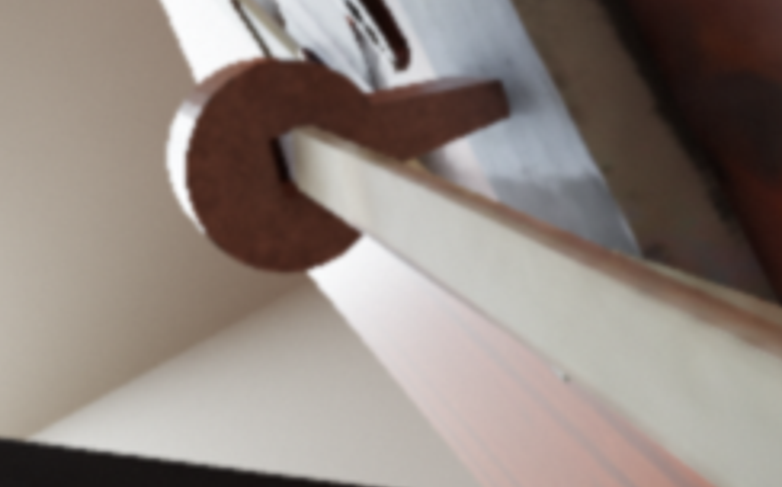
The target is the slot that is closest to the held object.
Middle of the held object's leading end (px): (305, 156)
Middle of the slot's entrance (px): (290, 165)
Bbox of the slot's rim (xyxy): [270, 132, 311, 198]
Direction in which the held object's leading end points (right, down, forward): [-0.22, 0.06, 0.97]
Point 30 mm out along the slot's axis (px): (315, 177)
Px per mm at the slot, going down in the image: 3.5
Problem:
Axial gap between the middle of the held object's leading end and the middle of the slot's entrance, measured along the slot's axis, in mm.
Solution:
Can't tell exactly when looking along the axis: about 5 to 39 mm. A look from the side would settle it.
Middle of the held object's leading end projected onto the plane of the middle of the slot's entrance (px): (289, 150)
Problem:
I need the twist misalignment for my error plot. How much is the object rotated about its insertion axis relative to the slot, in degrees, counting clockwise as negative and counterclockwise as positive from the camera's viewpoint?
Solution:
-10°
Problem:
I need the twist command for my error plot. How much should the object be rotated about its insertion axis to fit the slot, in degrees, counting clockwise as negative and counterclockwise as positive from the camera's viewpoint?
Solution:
10°
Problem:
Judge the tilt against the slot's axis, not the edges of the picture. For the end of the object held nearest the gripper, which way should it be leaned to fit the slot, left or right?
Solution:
right
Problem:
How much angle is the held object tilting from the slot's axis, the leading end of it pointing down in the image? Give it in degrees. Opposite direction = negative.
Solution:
-1
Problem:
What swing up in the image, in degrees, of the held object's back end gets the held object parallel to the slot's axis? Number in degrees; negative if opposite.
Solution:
+1
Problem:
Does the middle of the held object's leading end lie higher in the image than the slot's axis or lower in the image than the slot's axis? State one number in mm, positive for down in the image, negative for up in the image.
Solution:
-4.3
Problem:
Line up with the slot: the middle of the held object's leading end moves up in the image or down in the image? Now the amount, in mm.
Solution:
Down, 4.3 mm
